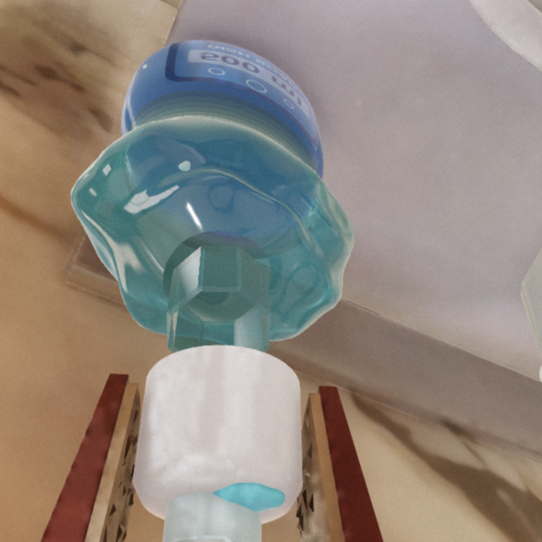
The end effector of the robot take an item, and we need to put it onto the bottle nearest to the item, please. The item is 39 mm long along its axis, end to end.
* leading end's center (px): (223, 388)
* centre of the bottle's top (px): (218, 331)
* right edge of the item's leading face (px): (299, 391)
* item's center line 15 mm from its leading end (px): (219, 459)
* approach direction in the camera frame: [-0.06, -0.48, 0.87]
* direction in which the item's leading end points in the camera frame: [0.00, -0.75, 0.66]
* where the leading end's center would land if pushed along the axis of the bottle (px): (224, 330)
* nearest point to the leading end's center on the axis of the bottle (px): (217, 389)
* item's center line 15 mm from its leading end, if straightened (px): (222, 442)

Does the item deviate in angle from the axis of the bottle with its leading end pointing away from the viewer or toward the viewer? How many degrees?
20° toward

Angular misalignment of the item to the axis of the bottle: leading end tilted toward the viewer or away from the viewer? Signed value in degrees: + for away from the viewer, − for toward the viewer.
-20

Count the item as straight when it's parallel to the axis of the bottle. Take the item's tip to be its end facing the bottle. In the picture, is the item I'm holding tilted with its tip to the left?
No

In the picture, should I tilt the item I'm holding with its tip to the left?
Yes
